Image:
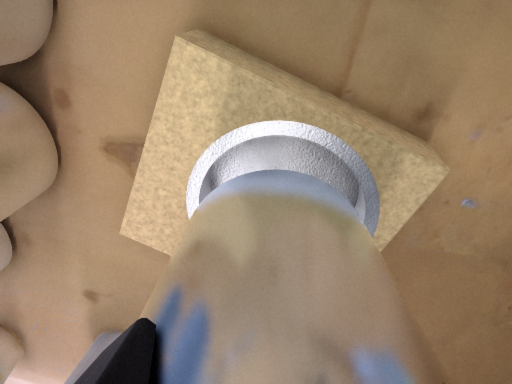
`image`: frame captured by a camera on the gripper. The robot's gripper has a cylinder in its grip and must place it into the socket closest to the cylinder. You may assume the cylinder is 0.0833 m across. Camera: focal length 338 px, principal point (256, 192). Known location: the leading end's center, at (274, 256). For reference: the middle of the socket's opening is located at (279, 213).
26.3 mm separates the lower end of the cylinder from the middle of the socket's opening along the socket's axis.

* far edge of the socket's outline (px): (271, 275)
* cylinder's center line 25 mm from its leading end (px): (275, 291)
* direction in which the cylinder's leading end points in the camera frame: [0.05, -0.37, 0.93]
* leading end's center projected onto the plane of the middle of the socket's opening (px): (279, 223)

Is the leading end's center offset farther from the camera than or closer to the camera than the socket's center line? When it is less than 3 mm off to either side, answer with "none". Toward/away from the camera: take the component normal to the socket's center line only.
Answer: farther

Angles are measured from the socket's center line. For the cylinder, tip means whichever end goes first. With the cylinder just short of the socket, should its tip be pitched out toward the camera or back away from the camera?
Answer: Out toward the camera

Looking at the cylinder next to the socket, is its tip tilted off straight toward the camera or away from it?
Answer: Its tip is tilted off away from the camera.

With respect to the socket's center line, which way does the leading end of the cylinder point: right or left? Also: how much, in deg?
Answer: 4.4 deg left

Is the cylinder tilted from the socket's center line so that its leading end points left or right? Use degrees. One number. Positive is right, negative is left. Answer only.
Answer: -4.4
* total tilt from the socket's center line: 9.4 deg
